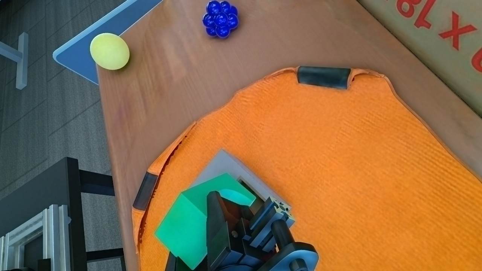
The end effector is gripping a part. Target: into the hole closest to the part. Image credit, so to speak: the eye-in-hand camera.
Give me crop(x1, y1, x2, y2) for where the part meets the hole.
crop(170, 110, 330, 270)
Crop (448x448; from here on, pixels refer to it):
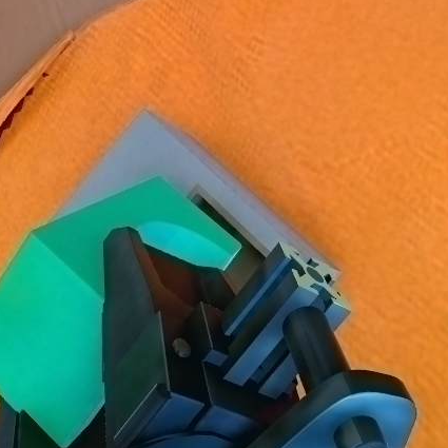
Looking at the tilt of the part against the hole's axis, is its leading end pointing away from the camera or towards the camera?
Away
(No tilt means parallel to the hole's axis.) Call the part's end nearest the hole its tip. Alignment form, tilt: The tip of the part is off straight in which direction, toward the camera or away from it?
The tip is off straight by 4° away from the camera.
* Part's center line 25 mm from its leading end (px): (127, 282)
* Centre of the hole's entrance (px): (197, 270)
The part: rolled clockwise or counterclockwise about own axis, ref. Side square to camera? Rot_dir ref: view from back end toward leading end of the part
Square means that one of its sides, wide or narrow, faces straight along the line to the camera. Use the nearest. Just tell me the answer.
Counterclockwise
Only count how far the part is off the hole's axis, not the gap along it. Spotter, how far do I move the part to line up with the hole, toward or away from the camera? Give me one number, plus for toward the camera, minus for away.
+5 mm
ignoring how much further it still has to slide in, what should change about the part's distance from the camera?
make it closer
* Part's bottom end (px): (169, 251)
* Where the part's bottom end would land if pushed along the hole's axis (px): (184, 254)
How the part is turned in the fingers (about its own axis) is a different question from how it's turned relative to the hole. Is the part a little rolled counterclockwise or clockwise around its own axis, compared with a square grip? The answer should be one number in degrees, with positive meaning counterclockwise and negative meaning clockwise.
1
